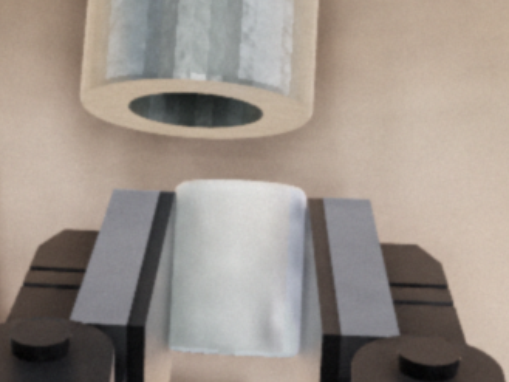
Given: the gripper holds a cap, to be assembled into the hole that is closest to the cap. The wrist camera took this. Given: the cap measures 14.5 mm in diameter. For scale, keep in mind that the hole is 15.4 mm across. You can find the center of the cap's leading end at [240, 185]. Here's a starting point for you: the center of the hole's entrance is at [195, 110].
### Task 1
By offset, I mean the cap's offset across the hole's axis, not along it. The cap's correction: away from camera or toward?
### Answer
Away from the camera.
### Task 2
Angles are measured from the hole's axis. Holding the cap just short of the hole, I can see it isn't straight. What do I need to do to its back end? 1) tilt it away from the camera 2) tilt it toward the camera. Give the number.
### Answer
2
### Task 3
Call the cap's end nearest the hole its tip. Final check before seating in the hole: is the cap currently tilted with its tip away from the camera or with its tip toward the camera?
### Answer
It is tilted with its tip 6° toward the camera.
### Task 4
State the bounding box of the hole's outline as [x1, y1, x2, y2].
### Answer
[127, 92, 263, 127]
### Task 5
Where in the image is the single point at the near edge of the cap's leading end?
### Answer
[242, 179]
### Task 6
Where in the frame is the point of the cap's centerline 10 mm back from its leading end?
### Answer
[236, 275]
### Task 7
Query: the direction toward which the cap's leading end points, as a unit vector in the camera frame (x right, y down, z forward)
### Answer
[0.05, -0.99, 0.09]
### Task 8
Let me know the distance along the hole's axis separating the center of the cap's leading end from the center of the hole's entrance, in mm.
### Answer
9.1
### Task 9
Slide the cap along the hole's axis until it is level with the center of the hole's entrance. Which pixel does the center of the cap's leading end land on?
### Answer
[245, 107]
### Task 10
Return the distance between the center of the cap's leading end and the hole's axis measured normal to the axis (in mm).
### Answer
6.4
